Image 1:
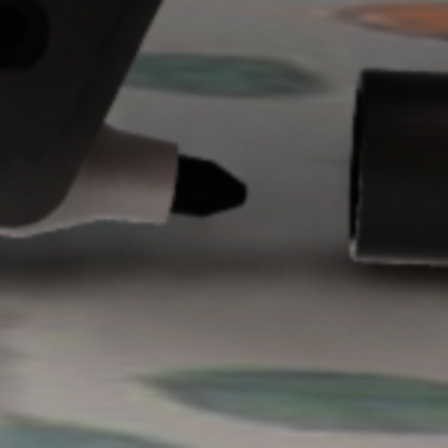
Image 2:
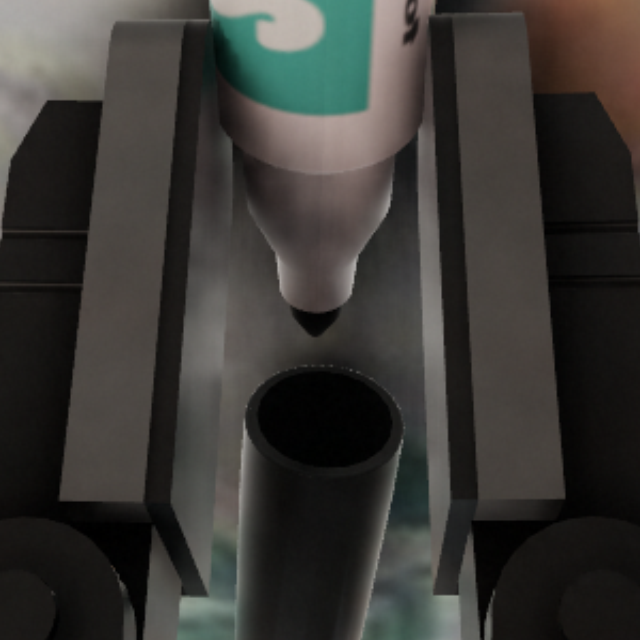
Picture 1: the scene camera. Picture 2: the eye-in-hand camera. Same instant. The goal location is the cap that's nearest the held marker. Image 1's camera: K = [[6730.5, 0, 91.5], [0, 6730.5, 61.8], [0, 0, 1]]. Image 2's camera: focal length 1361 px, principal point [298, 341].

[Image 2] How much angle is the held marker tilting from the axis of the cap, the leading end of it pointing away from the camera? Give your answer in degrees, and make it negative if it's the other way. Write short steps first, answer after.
Leading end at [315, 330]
30 mm back along its center line: [320, 67]
If it were straight, that would be at [347, 40]
The difference has a component of 26.3 px nearer to the camera
At about 6.66 px/mm, that's 26.3 / 6.66 = 3.9 mm
Its rear end leans asin(3.9 / 30) = 7° that way, so its leading end points further from the camera
Answer: +7
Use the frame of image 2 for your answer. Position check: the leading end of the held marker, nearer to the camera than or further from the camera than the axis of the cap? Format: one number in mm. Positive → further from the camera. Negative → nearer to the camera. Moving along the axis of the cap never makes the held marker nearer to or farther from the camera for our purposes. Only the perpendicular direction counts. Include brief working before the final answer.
Image 2: leading end at [315, 330], cap at [324, 417]
Image 1: leading end at [245, 195], cap at [356, 164]
Let g be the gap along the axis, d the offset away from image 2's camera, and s the offset to the right in image 2
s ≈ -1.9 mm
In image 2 it looks 7.8 mm out along the axis: 0.71 g + 0.71 d + 0.01 s = 7.8
In image 1 it looks 8.6 mm out along the axis: 1.0 g + 0.02 d + 0.06 s = 8.6
Solving: g = 8.7 mm, d = 2.3 mm
Answer: +2.3
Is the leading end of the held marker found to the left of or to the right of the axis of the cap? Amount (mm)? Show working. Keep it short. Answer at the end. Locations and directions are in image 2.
Leading end at [315, 330], cap at [324, 417]
Gap along the axis ≈ 8.7 mm
Pushed straight in, it lands at [307, 398]
Its miss has a component of 19.4 px to the left
Scale that way ≈ 10.46 px/mm
Offset = 19.4 / 10.46 = 1.9 mm
Answer: 1.9 mm left
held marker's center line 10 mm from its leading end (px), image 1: [120, 175]
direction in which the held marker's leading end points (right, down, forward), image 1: [0.98, 0.16, 0.11]
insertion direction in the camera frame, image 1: [1.00, 0.04, 0.02]
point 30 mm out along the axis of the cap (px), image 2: [357, 154]
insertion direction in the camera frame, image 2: [-0.08, 0.74, 0.67]
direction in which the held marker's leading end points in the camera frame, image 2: [-0.01, 0.65, 0.76]
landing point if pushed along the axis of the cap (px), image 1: [355, 199]
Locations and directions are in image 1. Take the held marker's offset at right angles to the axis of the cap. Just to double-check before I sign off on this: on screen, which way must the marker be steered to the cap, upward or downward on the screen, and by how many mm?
Upward, 2.8 mm
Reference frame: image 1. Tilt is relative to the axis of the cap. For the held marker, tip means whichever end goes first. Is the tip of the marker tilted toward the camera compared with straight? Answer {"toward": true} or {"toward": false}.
{"toward": false}
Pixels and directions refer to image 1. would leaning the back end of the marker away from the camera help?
yes
